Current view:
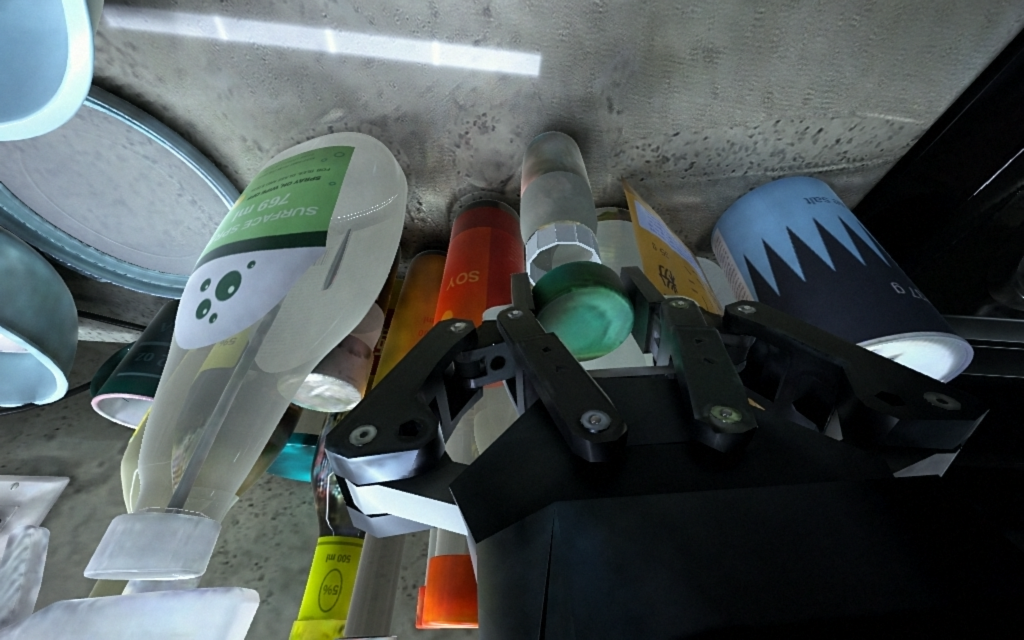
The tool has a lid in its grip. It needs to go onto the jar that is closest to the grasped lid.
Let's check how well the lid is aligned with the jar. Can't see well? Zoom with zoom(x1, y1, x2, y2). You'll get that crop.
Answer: zoom(460, 160, 650, 350)
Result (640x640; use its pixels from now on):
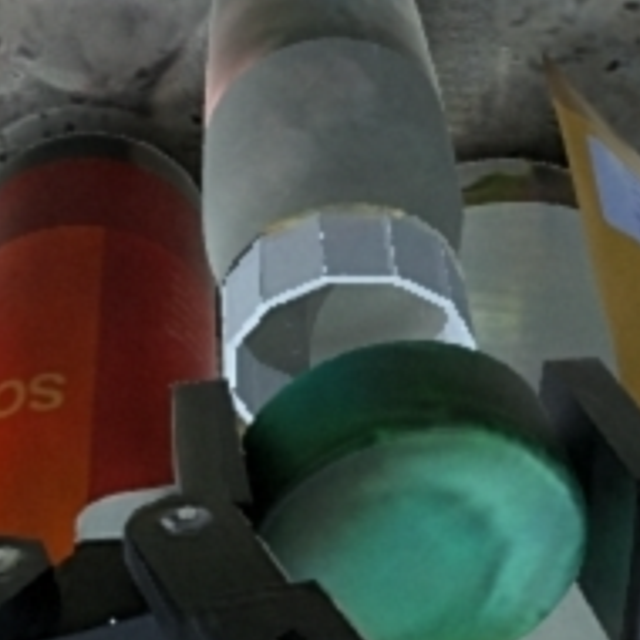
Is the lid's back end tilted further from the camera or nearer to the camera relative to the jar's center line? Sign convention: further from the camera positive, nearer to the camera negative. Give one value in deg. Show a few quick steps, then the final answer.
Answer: If it were straight, the lid would be seen about 50° from end-on
It's seen about 40° from end-on
Its back end leans 50 - 40 = 10° nearer to the camera, so its leading end points further from the camera
=> -10
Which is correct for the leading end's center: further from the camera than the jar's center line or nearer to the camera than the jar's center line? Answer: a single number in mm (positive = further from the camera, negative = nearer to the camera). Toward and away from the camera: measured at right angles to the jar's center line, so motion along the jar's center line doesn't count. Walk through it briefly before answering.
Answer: Leading end at (388, 476), jar at (348, 370)
Gap along the axis ≈ 27.2 mm
Pushed straight on, it lands at (369, 329)
Its miss has a component of 37.3 px nearer to the camera
Scale that way ≈ 5.05 px/mm
Offset = 37.3 / 5.05 = 7.4 mm
=> -7.4
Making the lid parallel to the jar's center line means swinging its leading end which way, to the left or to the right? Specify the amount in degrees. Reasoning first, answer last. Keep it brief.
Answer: Leading end at (388, 476)
10 mm back along its center line: (402, 526)
If it were straight, that would be at (396, 537)
The difference has a component of 7.1 px to the right
At about 8.28 px/mm, that's 7.1 / 8.28 = 0.9 mm
Its back end leans asin(0.9 / 10) = 5° that way, so its leading end points to the left
=> Right, 5 degrees
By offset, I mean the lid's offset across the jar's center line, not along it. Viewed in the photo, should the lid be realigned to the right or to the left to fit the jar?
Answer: Left
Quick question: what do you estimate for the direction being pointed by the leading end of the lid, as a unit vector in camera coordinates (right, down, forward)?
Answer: [-0.05, -0.65, 0.76]
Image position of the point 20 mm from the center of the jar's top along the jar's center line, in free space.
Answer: (359, 474)
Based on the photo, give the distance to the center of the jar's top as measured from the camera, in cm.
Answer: 19.3 cm
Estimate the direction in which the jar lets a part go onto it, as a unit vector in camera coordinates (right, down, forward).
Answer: [0.00, -0.79, 0.62]
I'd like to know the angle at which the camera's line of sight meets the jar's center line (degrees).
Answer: 45 degrees
